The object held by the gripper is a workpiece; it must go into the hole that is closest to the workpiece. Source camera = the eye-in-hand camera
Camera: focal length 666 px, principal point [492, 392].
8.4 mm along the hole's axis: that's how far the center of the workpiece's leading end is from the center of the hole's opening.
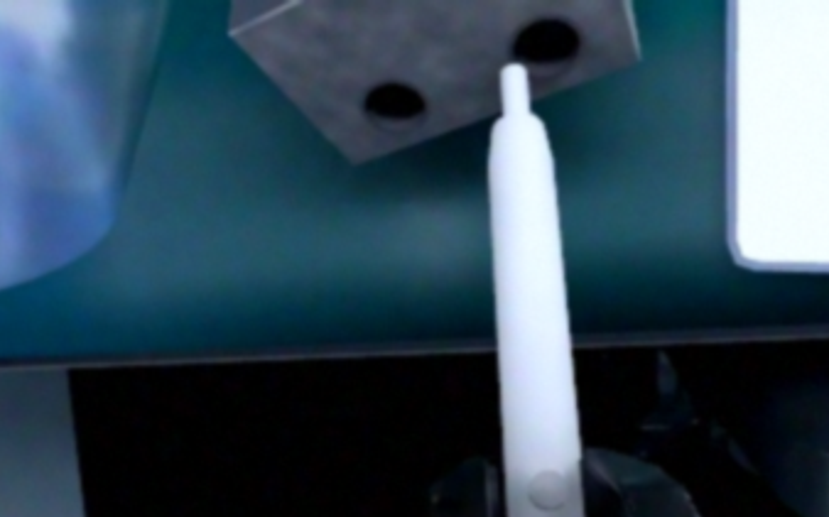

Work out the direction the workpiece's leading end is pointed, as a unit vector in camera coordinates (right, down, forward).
[-0.04, -0.94, 0.35]

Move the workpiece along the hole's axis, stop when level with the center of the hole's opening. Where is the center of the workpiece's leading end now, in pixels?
[511, 43]

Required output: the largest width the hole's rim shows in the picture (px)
68 px

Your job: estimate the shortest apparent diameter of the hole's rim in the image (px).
56 px

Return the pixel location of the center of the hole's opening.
[546, 49]

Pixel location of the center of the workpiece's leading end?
[513, 74]

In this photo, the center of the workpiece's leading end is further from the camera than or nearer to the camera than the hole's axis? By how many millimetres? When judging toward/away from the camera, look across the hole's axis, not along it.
nearer, 2.5 mm

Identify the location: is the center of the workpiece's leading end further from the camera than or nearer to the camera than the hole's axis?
nearer

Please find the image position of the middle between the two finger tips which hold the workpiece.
[541, 463]

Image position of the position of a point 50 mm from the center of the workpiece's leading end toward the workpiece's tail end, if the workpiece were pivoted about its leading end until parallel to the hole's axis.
[529, 298]

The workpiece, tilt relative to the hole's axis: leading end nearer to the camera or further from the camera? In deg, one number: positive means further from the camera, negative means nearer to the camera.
-1.3

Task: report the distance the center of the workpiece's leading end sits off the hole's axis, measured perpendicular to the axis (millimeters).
7.3 mm
